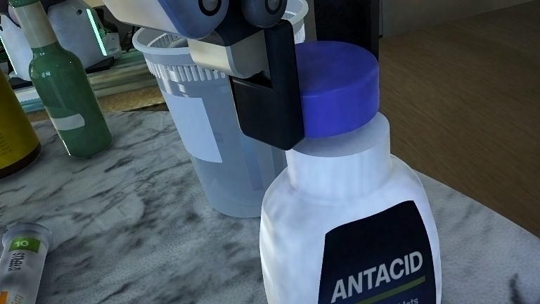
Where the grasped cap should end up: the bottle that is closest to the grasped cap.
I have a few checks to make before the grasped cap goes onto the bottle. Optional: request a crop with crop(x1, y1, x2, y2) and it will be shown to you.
crop(200, 0, 450, 250)
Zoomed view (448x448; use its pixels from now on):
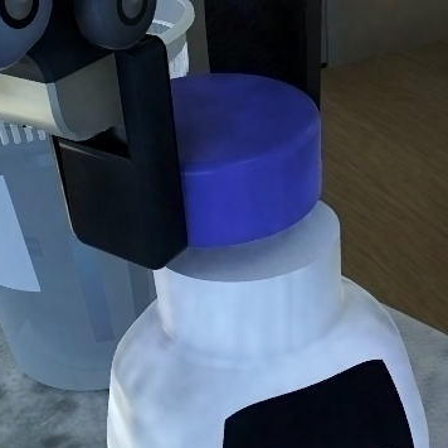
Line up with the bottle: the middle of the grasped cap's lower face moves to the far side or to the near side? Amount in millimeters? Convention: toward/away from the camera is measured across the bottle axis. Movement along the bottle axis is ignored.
3.8 mm to the near side
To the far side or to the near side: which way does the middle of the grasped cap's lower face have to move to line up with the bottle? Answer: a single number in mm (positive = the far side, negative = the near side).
-3.8
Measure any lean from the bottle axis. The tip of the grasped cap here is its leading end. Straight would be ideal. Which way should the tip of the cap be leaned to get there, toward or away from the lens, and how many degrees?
Toward the lens, 4.3°
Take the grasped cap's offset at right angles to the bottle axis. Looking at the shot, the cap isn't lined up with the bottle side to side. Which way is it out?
Left
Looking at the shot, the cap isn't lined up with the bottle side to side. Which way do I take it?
Right
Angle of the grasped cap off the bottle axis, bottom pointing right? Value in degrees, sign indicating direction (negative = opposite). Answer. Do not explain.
-2.9
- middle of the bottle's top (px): (241, 228)
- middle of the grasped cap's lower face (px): (211, 188)
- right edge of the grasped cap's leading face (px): (319, 180)
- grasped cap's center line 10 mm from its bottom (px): (208, 140)
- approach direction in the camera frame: [0.17, 0.83, 0.52]
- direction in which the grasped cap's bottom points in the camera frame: [0.12, 0.80, 0.59]
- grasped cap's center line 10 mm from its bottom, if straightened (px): (205, 138)
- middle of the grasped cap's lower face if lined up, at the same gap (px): (238, 194)
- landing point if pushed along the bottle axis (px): (214, 221)
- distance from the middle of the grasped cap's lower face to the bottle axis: 6.1 mm
